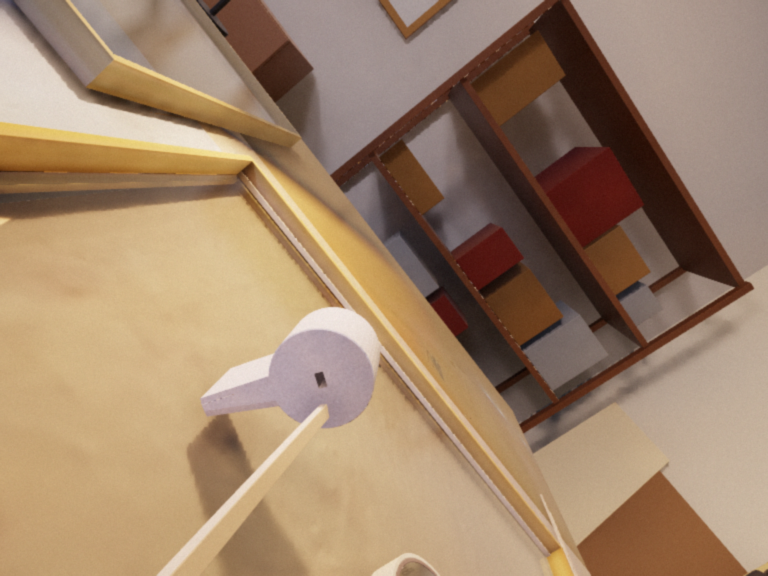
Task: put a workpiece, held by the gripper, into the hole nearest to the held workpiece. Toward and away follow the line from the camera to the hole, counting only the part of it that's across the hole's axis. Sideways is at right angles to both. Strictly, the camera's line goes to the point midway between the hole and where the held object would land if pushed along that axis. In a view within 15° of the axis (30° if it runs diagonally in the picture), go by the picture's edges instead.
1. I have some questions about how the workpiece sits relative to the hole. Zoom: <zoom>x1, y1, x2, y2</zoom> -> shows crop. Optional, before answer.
<zoom>270, 360, 380, 470</zoom>
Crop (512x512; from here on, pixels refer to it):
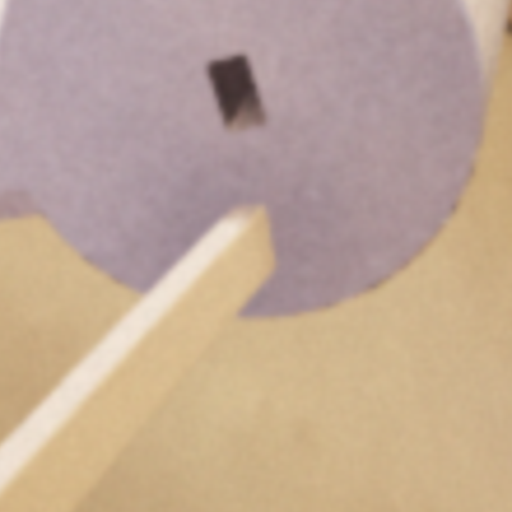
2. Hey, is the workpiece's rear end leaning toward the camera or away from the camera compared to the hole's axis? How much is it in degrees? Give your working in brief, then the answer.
If it were straight, the workpiece would be seen about 29° from end-on
It's seen about 23° from end-on
Its rear end leans 29 - 23 = 6° toward the camera, so its leading end points away from the camera
Answer: 6 degrees toward
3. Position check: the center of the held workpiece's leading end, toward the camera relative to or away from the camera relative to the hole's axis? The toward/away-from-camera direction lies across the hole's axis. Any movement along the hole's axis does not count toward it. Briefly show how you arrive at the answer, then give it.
Leading end at (253, 238), hole at (236, 93)
Gap along the axis ≈ 14.8 mm
Pushed straight in, it lands at (282, 165)
Its miss has a component of 47.8 px away from the camera
Scale that way ≈ 9.72 px/mm
Offset = 47.8 / 9.72 = 4.9 mm
Answer: Away
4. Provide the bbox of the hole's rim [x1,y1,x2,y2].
[204, 53, 268, 133]
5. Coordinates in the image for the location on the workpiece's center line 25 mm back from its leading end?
(168, 340)
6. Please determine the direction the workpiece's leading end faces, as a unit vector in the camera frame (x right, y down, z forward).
[0.14, -0.05, 0.99]
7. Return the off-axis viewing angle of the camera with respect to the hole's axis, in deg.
26
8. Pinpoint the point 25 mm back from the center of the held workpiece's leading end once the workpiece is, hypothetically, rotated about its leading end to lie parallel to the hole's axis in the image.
(192, 391)
